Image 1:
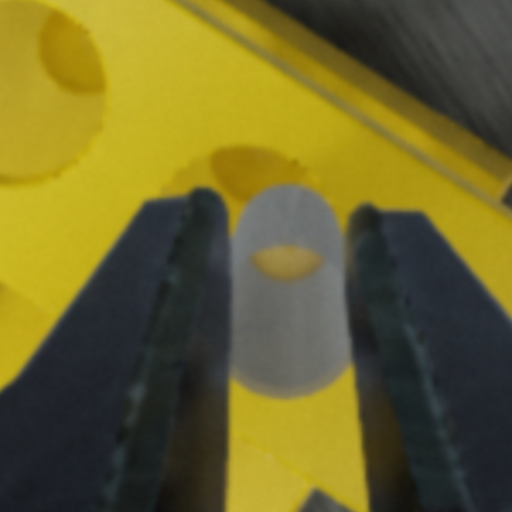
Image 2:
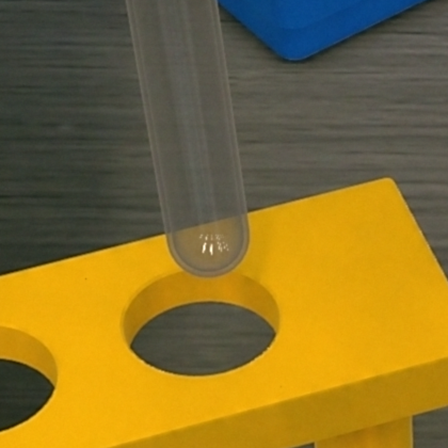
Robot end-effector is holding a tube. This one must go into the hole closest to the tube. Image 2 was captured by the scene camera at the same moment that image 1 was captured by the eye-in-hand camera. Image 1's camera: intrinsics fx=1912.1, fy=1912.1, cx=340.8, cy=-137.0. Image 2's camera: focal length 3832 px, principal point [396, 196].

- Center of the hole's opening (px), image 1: [242, 241]
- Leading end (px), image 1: [288, 232]
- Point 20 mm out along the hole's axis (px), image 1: [236, 274]
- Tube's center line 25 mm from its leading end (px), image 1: [287, 253]
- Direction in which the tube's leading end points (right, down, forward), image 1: [-0.03, 0.11, 0.99]
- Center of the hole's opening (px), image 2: [201, 319]
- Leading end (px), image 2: [213, 268]
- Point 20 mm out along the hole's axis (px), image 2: [191, 211]
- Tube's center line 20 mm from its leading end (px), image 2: [195, 154]
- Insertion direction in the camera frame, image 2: [0.03, 0.75, 0.66]
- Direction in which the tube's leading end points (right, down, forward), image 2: [0.09, 0.78, 0.62]
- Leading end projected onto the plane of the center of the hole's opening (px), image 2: [215, 293]
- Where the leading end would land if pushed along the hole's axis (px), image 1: [288, 225]
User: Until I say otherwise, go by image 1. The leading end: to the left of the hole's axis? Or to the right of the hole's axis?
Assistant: Right
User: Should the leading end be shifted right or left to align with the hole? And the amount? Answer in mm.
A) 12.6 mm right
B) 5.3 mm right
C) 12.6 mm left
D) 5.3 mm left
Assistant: D
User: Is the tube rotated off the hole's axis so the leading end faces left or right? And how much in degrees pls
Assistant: 0 degrees
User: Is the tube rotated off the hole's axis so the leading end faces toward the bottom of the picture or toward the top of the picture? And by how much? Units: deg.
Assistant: 5 degrees down
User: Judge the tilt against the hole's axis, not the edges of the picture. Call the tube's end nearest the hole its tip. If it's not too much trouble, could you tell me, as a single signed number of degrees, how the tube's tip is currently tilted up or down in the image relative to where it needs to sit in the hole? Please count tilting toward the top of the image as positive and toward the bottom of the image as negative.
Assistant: -5°
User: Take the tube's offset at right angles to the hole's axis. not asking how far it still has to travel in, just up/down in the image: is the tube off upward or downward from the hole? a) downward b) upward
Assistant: b
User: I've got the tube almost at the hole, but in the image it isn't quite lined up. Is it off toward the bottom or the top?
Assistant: top
